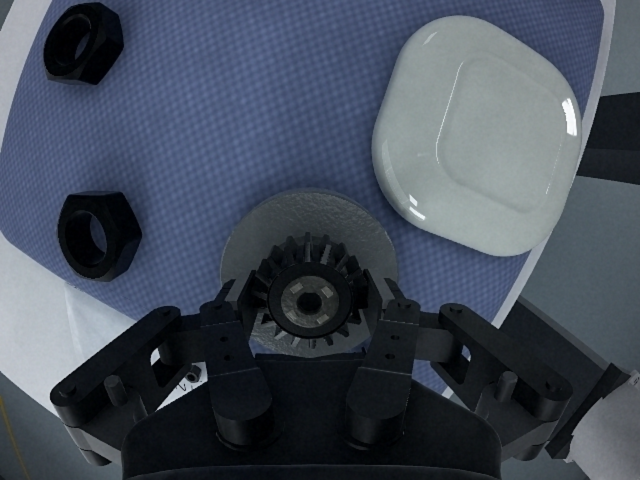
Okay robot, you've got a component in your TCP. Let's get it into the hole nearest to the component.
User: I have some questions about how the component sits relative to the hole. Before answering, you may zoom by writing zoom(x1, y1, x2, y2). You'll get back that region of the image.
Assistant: zoom(210, 140, 450, 380)
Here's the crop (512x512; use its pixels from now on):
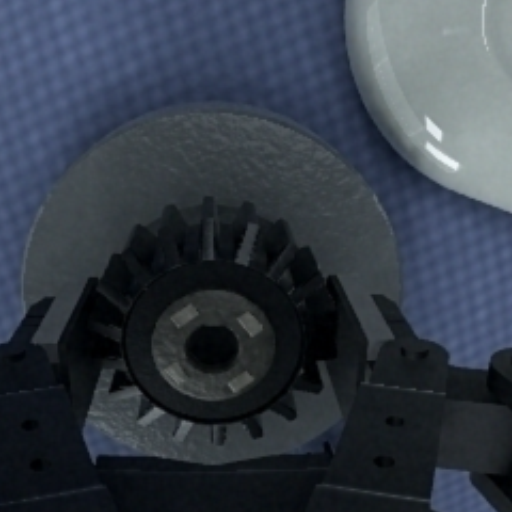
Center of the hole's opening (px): [211, 306]
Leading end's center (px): [213, 305]
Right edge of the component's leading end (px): [325, 307]
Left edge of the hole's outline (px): [107, 302]
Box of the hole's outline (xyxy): [108, 203, 314, 397]
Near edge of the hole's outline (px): [213, 203]
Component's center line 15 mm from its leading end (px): [213, 333]
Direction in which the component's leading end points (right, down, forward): [-0.03, -0.25, 0.97]
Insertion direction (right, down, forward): [-0.02, -0.24, 0.97]
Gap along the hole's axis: 18.1 mm
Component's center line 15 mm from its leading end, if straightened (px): [212, 332]
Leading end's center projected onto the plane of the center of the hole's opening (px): [213, 279]

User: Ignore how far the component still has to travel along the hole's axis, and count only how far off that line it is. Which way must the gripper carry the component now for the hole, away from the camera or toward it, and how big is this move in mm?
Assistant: Away from the camera, 7.3 mm.

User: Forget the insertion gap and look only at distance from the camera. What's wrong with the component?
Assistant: Too close to the camera.
